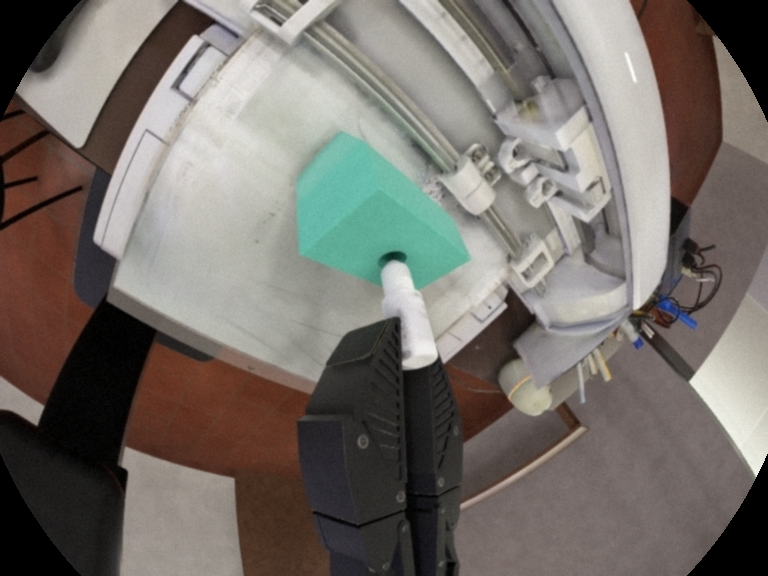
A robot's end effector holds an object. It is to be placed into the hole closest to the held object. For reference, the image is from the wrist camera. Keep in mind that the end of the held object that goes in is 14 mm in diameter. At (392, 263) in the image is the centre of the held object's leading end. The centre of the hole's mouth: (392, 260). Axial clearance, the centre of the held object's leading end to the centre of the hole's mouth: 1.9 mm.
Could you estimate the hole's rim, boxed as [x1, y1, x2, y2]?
[377, 251, 406, 269]
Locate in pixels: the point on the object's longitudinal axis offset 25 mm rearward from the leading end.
(403, 306)
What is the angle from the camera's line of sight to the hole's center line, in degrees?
57
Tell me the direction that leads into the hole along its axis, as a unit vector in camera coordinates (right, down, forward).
[-0.22, -0.85, 0.47]
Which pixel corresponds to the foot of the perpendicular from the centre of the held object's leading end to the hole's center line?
(393, 263)
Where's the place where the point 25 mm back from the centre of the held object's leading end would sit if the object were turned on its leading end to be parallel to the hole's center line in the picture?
(405, 308)
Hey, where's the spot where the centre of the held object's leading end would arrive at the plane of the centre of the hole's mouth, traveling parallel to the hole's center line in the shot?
(391, 260)
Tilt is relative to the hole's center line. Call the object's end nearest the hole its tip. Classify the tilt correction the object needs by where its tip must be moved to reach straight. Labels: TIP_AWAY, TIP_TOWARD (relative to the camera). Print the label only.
TIP_TOWARD
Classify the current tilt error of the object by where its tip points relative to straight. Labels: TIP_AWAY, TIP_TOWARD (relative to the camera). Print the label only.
TIP_AWAY
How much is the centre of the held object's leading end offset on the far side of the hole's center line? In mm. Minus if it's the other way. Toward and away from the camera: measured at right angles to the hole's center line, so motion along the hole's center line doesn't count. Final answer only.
0.2
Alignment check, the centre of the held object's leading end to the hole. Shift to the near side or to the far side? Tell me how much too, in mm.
0.2 mm to the near side
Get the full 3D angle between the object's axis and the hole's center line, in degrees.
6
